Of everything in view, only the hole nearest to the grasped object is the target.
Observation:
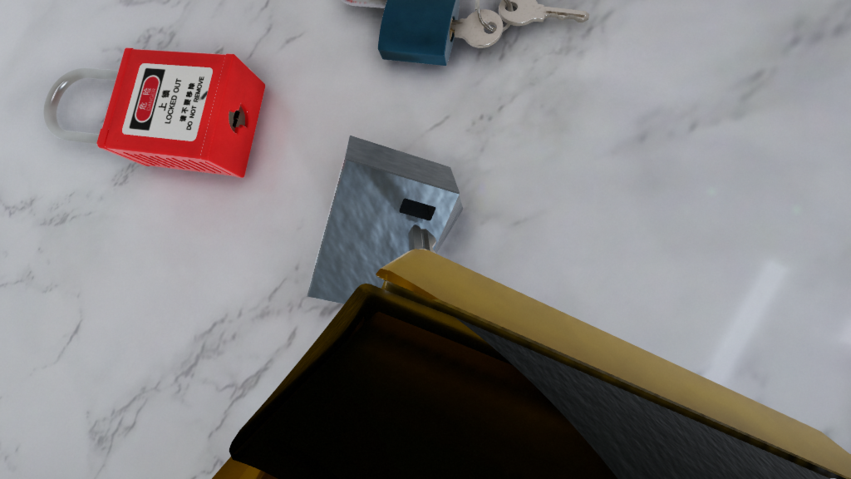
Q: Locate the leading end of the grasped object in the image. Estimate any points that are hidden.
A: (419, 229)
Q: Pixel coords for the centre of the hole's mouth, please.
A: (417, 209)
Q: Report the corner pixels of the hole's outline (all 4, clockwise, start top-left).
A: (403, 197), (436, 207), (430, 221), (398, 212)
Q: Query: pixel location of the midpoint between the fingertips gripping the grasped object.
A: (444, 335)
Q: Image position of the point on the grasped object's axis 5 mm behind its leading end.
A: (421, 242)
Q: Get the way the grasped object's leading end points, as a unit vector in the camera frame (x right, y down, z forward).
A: [-0.08, -0.55, 0.83]
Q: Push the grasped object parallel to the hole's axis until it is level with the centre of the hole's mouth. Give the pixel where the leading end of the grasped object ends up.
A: (419, 224)
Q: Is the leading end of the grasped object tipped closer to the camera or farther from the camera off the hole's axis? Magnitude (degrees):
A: 0 deg
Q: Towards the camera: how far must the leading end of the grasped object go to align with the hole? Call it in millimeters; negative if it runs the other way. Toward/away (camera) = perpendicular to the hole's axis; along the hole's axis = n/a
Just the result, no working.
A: +3.6
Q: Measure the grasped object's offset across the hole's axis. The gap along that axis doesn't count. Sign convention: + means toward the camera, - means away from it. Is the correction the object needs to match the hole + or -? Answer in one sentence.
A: The correction is +.
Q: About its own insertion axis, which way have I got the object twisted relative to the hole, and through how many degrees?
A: Clockwise, through 7 degrees.
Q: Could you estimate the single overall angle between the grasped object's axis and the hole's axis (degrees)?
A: 1
